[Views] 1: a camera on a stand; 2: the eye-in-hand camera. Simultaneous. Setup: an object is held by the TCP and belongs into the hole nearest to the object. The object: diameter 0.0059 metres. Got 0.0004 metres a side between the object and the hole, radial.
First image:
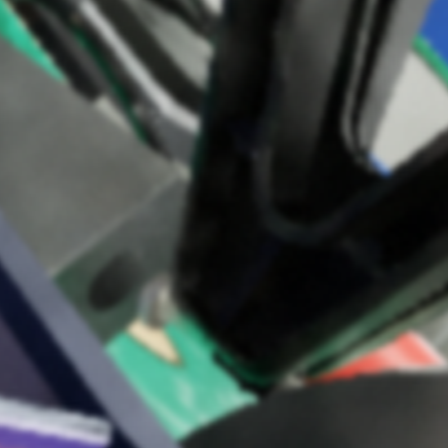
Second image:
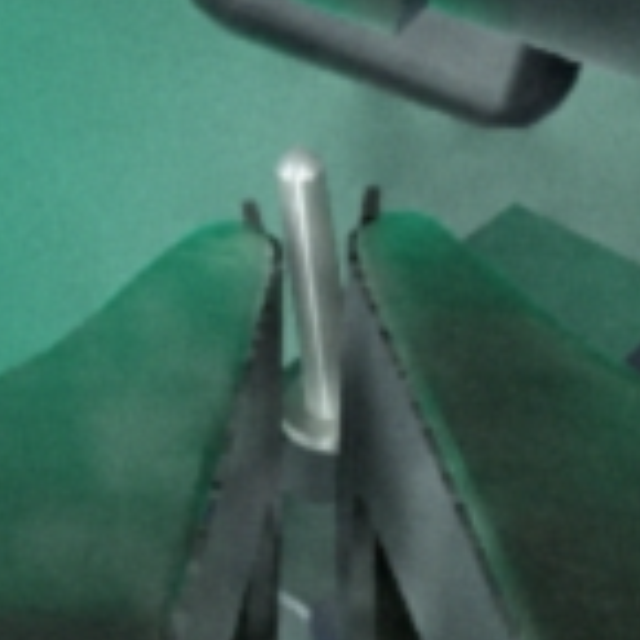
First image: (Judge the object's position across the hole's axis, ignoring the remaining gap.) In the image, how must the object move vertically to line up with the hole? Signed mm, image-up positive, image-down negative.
-1.3 mm
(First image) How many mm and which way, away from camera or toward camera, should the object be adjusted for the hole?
1.0 mm away from the camera.
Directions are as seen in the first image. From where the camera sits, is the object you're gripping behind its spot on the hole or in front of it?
In front
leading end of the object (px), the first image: x=150, y=290
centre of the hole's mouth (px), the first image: x=116, y=280
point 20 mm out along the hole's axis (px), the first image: x=277, y=408
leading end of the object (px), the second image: x=336, y=431
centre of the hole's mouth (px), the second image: x=331, y=464
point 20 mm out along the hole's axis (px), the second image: x=313, y=181
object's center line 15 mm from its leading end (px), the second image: x=307, y=221
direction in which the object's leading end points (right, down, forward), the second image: [0.11, 0.84, 0.53]
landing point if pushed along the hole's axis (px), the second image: x=340, y=482
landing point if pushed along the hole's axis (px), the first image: x=120, y=266
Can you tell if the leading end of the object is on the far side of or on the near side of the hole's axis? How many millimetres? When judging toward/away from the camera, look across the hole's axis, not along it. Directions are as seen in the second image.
near side, 1.6 mm
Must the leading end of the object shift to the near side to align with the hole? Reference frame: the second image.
no
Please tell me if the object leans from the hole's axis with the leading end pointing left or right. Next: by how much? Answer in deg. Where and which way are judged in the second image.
right, 3°
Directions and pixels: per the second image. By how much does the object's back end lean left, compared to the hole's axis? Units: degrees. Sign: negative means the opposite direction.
3
